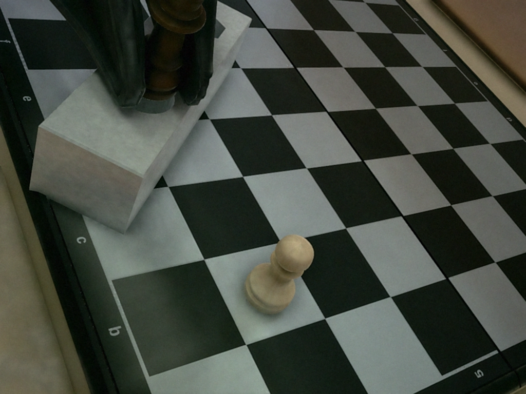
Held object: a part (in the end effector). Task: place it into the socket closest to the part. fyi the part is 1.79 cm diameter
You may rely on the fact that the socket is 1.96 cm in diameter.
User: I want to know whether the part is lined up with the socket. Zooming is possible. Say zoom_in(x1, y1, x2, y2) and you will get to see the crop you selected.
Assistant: zoom_in(40, 0, 220, 180)
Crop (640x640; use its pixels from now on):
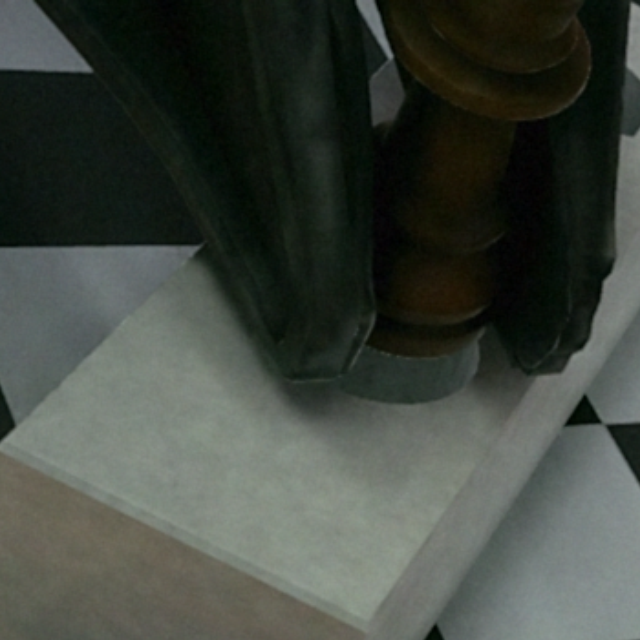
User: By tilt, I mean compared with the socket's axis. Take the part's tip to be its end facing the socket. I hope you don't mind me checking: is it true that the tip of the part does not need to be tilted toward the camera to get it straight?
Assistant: No
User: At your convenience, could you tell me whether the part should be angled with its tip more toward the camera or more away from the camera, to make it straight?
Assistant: Toward
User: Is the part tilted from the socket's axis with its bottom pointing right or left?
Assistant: left
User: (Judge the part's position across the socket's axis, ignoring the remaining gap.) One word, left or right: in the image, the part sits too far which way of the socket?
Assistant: right
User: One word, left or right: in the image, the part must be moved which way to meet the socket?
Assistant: left
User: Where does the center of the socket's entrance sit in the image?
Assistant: (374, 330)
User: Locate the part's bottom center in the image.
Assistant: (397, 288)
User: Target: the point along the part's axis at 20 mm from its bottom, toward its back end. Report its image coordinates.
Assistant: (455, 128)
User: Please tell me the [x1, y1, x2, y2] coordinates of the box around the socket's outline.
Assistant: [265, 259, 478, 404]
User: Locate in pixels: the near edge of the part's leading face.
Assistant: (375, 357)
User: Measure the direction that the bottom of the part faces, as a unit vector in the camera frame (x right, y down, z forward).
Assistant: [-0.39, 0.51, 0.77]
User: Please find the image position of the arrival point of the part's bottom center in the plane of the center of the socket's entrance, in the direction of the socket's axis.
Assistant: (383, 334)
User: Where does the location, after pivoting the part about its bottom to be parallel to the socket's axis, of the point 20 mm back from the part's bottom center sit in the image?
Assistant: (454, 103)
